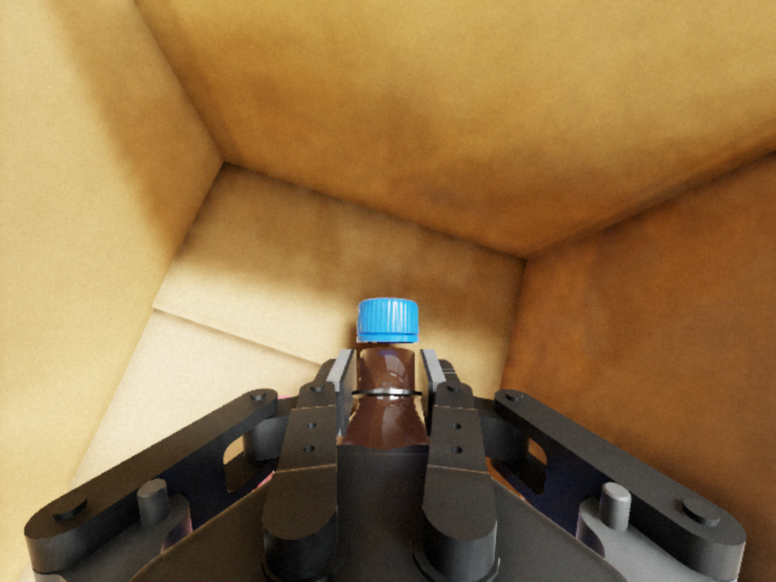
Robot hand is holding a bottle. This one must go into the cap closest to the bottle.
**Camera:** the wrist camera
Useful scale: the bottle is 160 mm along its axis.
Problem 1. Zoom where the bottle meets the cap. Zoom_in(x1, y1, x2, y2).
zoom_in(300, 300, 470, 470)
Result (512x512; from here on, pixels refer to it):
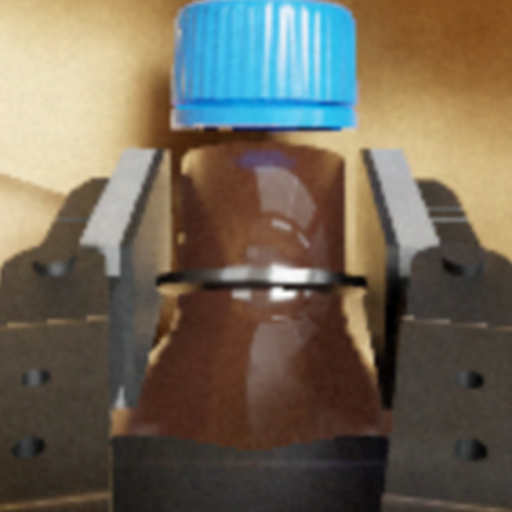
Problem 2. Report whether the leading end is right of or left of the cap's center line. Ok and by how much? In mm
0.1 mm right
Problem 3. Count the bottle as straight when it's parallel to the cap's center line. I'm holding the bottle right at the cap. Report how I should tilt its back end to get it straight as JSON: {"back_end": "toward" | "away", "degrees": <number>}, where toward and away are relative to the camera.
{"back_end": "away", "degrees": 12}
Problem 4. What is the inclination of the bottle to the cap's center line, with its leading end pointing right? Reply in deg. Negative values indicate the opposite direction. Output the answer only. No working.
0
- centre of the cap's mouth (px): [263, 128]
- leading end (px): [263, 160]
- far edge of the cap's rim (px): [263, 130]
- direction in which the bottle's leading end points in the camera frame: [0.01, -0.92, 0.40]
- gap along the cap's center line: 5.2 mm
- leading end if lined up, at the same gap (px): [263, 160]
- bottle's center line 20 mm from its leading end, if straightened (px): [262, 294]
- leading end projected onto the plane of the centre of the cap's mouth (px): [264, 127]
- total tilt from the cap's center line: 12 degrees
